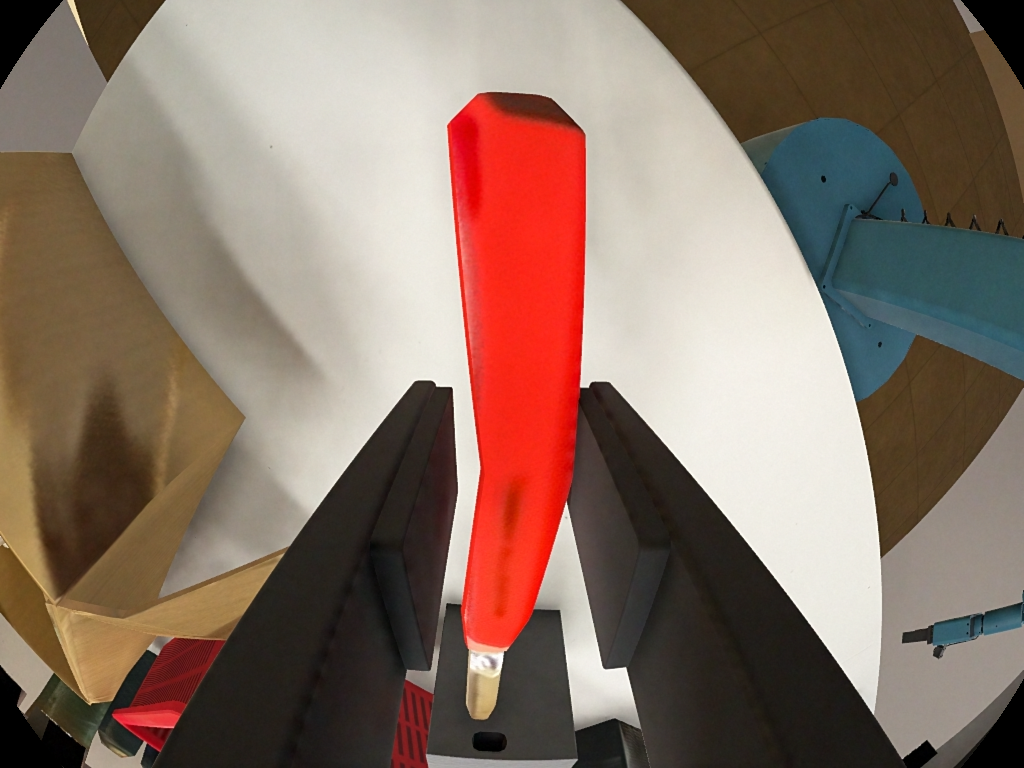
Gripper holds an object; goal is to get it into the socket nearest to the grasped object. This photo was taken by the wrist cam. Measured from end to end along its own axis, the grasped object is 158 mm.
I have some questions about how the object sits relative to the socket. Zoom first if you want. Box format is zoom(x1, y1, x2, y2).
zoom(410, 638, 540, 768)
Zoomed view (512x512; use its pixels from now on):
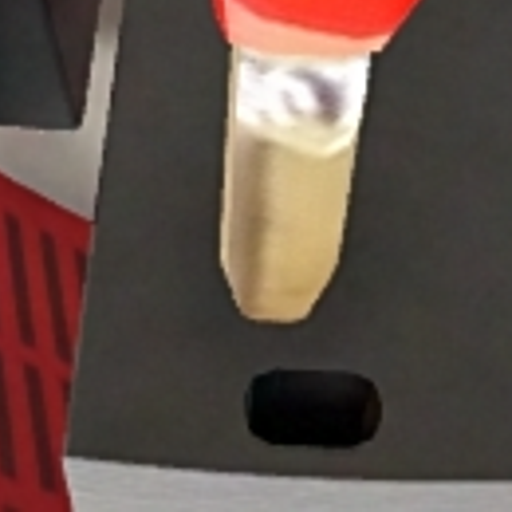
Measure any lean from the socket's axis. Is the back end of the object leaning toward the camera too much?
No
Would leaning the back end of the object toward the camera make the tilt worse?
No
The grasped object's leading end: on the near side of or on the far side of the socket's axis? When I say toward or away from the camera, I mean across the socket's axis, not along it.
Far side
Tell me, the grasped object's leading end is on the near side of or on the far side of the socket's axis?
Far side
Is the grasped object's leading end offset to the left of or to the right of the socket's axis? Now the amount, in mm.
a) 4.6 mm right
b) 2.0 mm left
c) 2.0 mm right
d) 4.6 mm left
d
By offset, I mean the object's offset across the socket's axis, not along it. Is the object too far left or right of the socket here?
left
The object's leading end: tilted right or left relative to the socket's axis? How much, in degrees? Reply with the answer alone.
1° right
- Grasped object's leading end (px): (274, 301)
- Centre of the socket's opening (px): (312, 408)
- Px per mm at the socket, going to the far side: 9.4
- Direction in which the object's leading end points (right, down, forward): [-0.08, 0.96, 0.27]
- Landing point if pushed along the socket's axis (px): (266, 367)
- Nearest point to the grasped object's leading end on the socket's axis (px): (324, 346)
